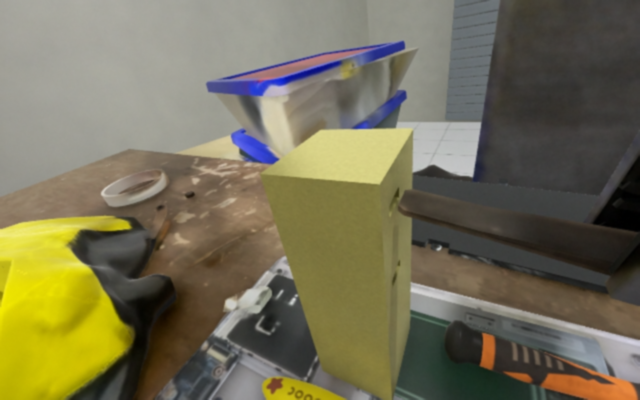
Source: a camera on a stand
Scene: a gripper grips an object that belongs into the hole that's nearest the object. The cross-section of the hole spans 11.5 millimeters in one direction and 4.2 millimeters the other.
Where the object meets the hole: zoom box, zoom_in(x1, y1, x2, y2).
zoom_in(360, 110, 530, 280)
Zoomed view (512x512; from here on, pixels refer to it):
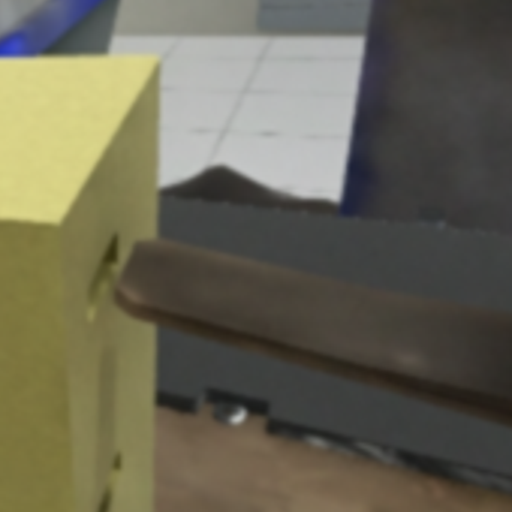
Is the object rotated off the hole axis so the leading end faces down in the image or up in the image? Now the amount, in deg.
up, 7°
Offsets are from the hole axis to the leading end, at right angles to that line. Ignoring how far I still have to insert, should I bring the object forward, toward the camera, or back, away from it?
I should bring it forward.
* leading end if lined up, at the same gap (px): (118, 277)
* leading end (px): (124, 270)
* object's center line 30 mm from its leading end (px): (481, 355)
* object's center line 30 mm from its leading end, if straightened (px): (493, 312)
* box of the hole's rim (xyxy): [87, 229, 117, 326]
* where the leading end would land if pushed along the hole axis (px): (109, 269)
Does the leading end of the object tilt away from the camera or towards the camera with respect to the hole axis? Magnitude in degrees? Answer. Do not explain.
towards, 2°
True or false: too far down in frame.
False
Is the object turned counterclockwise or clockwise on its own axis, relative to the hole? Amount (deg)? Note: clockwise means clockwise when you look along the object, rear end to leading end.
counterclockwise, 9°
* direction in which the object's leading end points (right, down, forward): [-0.86, -0.24, 0.44]
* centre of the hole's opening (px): (103, 276)
